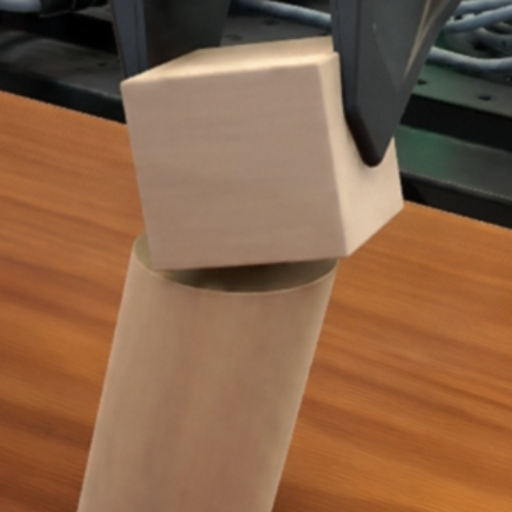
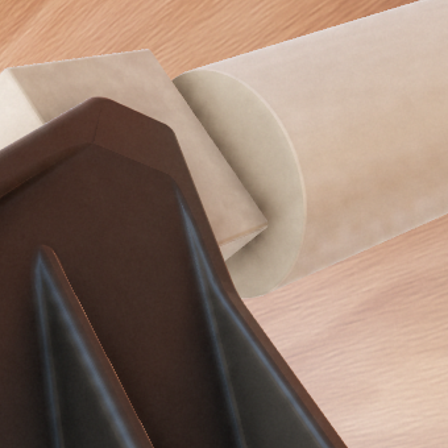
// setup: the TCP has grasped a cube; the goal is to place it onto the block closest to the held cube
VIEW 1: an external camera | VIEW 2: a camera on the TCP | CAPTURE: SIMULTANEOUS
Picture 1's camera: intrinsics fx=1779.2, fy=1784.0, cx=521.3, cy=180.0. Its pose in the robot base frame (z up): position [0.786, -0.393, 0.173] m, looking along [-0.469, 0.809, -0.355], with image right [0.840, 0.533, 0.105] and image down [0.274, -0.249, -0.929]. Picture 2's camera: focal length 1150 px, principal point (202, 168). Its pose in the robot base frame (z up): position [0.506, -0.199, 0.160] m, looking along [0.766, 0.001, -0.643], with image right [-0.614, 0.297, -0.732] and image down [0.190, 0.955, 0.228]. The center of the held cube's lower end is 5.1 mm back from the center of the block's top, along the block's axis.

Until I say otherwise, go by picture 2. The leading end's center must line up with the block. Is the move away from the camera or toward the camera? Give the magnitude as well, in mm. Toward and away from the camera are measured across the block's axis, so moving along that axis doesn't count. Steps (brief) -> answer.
Picture 2: leading end at (139, 197), block at (216, 185)
Picture 1: leading end at (283, 240), block at (236, 248)
Let g be the gap along the axis, d the offset away from picture 2's camera, and s the offset downward in picture 2
s ≈ -1.7 mm
In picture 2 it looks 10.5 mm out along the axis: 0.76 g + 0.65 d = 10.5
In picture 1 it looks 1.6 mm out along the axis: 0.92 g - 0.25 d + 0.31 s = 1.6
Solving: g = 5.1 mm, d = 10.2 mm
=> 10.2 mm toward
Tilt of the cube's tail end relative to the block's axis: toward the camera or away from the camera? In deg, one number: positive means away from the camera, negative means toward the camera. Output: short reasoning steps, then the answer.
If it were straight, the cube would be seen about 53° from end-on
It's seen about 37° from end-on
Its tail end leans 53 - 37 = 16° toward the camera, so its leading end points away from the camera
=> -16
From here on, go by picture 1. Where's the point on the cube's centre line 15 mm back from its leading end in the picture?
(267, 142)
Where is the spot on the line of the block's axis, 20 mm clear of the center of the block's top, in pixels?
(243, 127)
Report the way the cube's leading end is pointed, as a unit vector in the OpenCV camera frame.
[0.13, 0.97, 0.21]
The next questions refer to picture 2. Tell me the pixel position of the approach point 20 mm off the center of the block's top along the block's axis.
(98, 224)
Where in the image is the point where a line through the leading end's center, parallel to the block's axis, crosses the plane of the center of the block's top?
(168, 188)
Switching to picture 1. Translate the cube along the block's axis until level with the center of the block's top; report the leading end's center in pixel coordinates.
(281, 271)
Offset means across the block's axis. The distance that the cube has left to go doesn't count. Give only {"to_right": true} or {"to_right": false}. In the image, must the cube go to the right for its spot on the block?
{"to_right": false}
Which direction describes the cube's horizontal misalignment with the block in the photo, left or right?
Right
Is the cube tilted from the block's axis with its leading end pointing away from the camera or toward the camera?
toward
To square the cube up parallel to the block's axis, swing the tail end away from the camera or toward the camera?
toward
